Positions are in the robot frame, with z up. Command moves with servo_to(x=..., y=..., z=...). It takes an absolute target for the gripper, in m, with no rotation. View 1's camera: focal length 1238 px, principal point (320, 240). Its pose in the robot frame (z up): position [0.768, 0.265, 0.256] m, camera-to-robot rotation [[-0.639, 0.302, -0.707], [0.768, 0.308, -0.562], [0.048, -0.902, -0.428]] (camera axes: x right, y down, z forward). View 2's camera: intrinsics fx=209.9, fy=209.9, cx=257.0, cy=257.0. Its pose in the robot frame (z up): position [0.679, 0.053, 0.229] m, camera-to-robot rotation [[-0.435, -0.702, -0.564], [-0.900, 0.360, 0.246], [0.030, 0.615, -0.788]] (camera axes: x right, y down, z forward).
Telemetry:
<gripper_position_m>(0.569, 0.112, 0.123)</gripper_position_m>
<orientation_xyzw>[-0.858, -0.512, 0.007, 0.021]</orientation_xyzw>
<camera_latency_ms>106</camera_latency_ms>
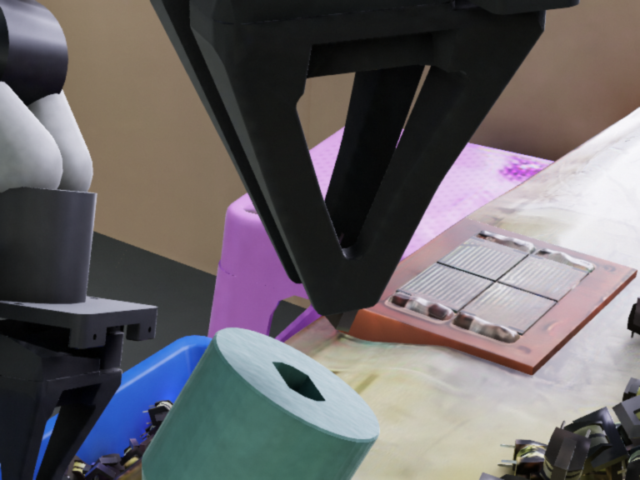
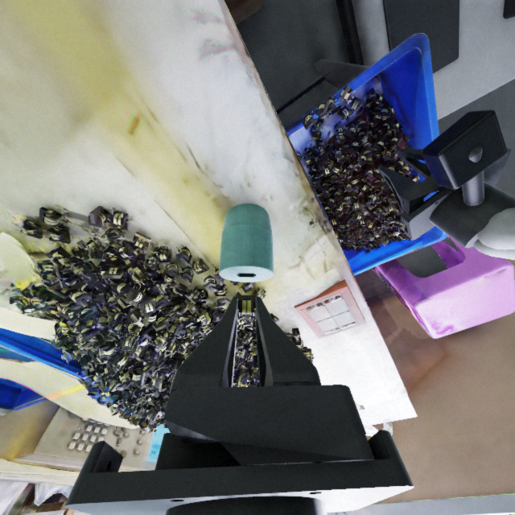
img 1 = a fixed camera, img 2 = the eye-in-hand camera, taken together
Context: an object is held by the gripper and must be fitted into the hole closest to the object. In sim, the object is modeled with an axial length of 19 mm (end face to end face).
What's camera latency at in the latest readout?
106 ms

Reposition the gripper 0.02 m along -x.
servo_to(x=0.549, y=0.112, z=0.123)

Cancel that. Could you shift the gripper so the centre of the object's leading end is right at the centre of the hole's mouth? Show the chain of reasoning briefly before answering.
Now at (0.569, 0.112, 0.123)
Move by (0.007, -0.003, -0.016)
x: 0.569 + 0.007 = 0.576
y: 0.112 - 0.003 = 0.109
z: 0.123 - 0.016 = 0.107
Answer: servo_to(x=0.576, y=0.109, z=0.107)
